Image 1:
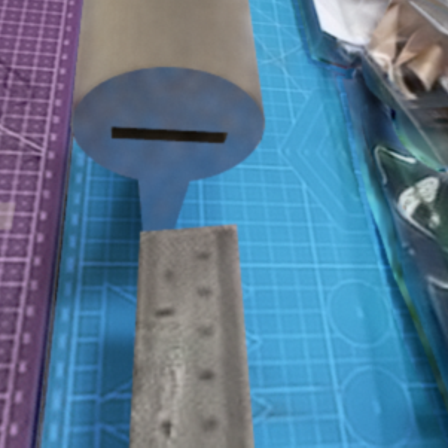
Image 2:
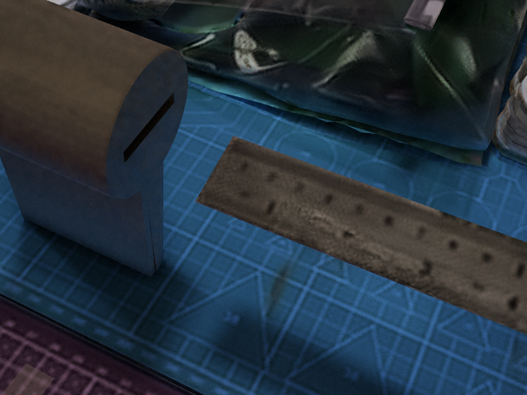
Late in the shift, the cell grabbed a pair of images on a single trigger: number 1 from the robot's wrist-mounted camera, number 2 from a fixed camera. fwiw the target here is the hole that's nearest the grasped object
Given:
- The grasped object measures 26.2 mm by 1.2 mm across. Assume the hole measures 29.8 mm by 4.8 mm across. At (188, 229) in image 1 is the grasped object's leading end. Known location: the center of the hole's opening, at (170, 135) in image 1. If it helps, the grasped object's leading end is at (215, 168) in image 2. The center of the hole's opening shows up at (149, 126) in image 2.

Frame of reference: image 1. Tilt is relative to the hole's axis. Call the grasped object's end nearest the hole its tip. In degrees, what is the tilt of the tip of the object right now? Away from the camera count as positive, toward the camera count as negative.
+5°
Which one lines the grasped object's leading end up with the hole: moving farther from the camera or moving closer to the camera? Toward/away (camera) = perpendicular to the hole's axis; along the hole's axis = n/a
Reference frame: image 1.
closer
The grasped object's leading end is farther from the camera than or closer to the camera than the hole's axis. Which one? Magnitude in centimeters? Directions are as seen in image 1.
1.47 cm farther
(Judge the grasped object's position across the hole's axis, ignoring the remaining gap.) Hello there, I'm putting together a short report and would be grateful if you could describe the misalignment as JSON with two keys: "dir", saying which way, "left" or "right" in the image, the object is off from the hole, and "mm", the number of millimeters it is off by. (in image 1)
{"dir": "right", "mm": 4.2}
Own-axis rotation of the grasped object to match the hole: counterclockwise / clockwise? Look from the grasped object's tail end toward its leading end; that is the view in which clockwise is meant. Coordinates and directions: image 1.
clockwise
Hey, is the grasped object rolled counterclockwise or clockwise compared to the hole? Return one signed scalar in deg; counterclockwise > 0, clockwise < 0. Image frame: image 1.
14
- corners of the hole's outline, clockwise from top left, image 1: (111, 126), (227, 132), (224, 143), (111, 138)
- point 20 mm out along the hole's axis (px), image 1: (171, 203)
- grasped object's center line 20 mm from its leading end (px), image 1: (189, 299)
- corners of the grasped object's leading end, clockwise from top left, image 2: (233, 135), (233, 137), (196, 202), (195, 200)
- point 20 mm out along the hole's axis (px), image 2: (207, 149)
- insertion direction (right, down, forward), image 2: [-0.90, -0.38, 0.21]
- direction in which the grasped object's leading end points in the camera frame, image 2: [-0.89, -0.34, 0.29]
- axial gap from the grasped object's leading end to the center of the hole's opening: 2.02 cm
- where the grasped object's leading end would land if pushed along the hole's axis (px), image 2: (160, 145)
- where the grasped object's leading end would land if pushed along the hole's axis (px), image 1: (186, 165)
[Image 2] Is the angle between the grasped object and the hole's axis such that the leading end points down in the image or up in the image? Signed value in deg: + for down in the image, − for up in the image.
2
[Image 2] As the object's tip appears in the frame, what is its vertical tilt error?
Tip tilted down
